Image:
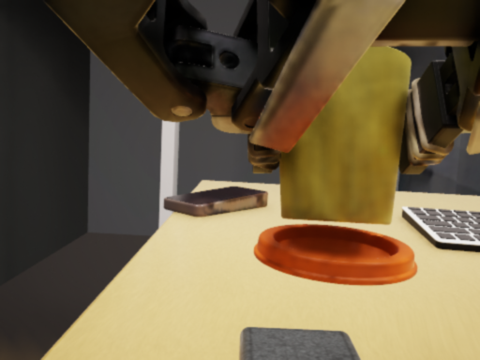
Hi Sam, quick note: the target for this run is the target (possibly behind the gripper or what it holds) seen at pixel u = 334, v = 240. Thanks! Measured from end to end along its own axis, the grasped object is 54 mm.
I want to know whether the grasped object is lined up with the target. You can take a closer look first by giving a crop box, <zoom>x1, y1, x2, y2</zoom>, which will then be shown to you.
<zoom>190, 40, 480, 330</zoom>
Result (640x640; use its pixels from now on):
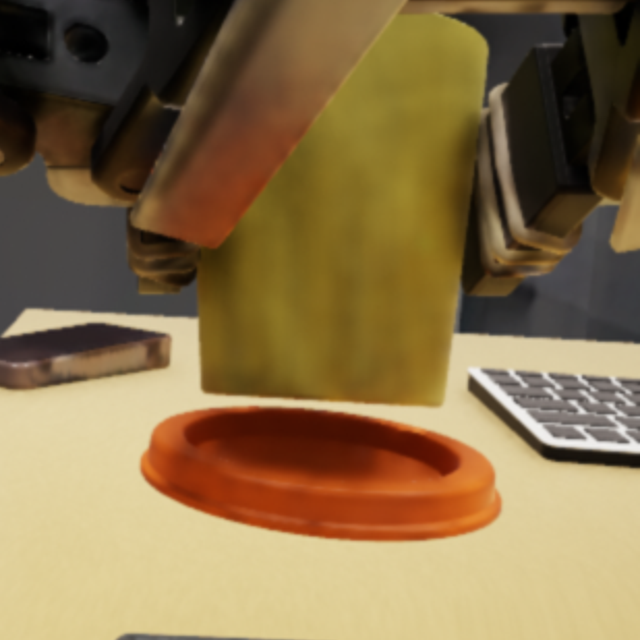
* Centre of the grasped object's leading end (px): [319, 401]
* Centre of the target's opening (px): [319, 443]
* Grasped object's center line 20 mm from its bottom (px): [325, 270]
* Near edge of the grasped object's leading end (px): [318, 400]
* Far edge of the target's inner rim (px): [321, 415]
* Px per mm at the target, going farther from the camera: 1.6
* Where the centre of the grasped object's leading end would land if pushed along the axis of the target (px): [316, 434]
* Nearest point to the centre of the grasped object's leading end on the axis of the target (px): [321, 409]
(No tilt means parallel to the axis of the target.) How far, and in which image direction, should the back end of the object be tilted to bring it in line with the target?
2.0° to the right
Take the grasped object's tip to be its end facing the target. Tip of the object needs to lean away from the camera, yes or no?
Yes
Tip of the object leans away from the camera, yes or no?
No
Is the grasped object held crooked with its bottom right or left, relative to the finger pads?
Left
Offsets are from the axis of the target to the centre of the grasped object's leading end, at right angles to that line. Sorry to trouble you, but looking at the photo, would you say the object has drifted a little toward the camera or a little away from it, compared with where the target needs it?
away
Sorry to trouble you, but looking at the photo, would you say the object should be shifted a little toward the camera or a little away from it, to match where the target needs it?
toward
